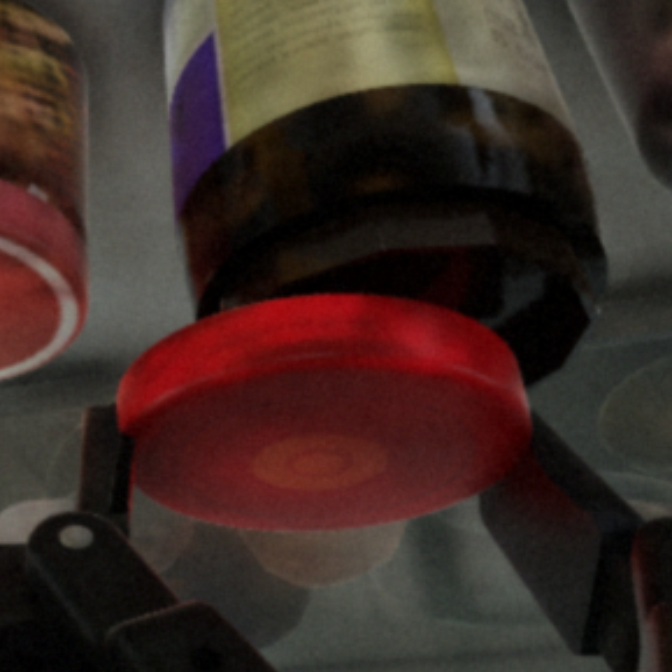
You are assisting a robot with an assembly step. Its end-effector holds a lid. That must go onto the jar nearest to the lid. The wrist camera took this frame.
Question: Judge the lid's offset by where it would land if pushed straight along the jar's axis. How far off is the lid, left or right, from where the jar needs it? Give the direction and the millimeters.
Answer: 15 mm left
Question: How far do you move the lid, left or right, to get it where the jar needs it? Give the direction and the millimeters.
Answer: 15 mm right
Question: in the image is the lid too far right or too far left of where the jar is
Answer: too far left
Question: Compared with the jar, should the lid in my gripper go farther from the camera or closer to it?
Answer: It should go closer to the camera.
